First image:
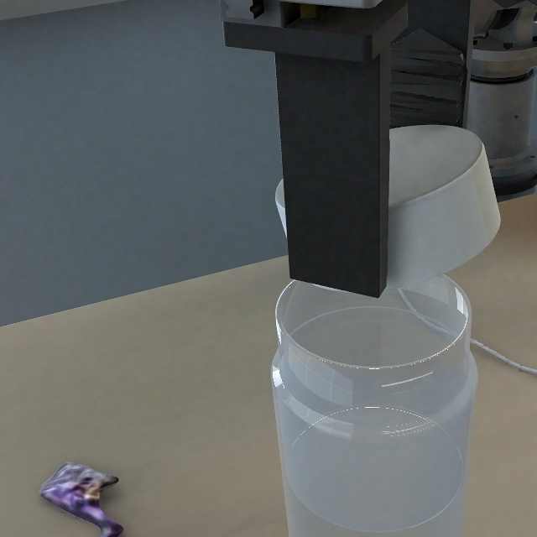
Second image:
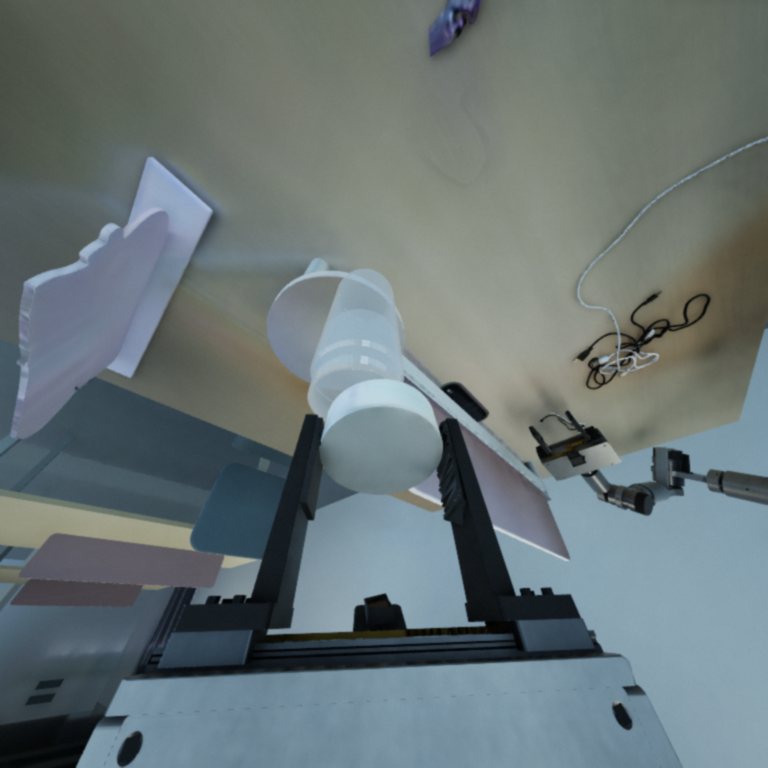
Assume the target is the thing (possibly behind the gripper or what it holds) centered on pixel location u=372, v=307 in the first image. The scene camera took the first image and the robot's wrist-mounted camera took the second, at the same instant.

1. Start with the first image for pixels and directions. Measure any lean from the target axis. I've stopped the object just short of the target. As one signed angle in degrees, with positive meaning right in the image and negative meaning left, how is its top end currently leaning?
-14°
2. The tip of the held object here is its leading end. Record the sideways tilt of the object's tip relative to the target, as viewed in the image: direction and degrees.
Right, 14°
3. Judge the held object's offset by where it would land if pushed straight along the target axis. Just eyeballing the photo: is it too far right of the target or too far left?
It's too far right.
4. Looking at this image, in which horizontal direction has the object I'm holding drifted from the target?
To the right.
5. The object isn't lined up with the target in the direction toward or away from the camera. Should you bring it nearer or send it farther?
Nearer
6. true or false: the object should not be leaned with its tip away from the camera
false
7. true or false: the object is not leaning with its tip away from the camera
true
